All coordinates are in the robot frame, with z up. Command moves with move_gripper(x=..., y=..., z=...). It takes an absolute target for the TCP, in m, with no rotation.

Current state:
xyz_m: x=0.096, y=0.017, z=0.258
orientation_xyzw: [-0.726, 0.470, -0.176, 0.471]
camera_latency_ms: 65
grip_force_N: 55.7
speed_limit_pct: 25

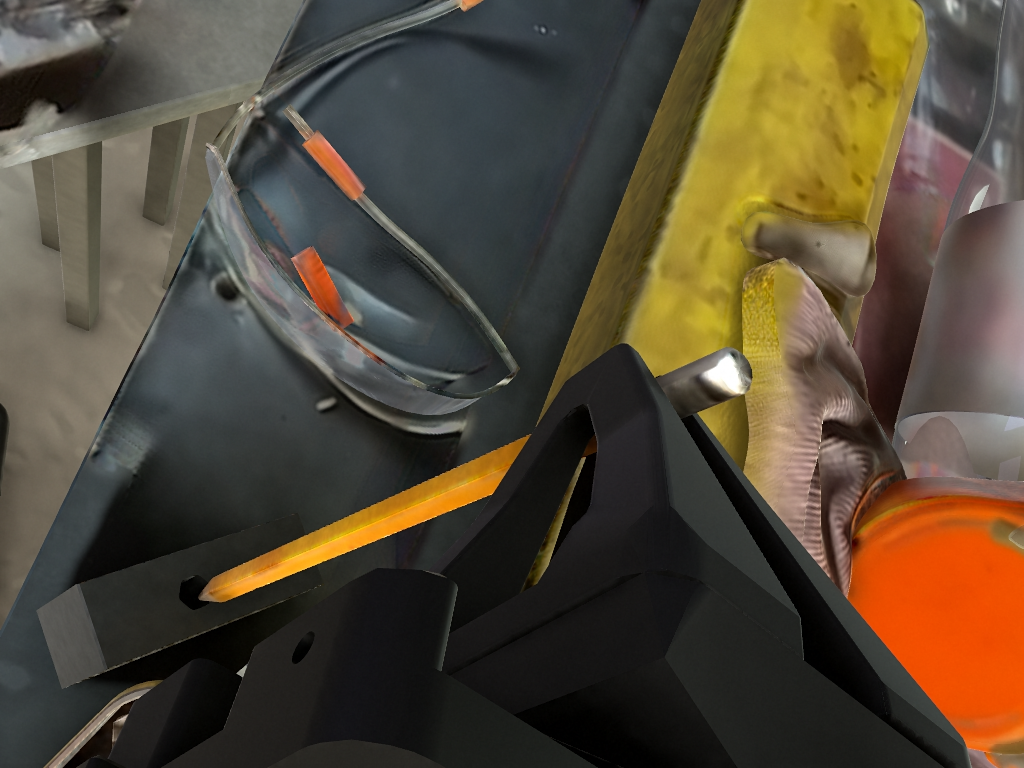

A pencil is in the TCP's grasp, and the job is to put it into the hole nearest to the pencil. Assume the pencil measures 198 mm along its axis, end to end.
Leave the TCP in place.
move_gripper(x=0.096, y=0.017, z=0.258)
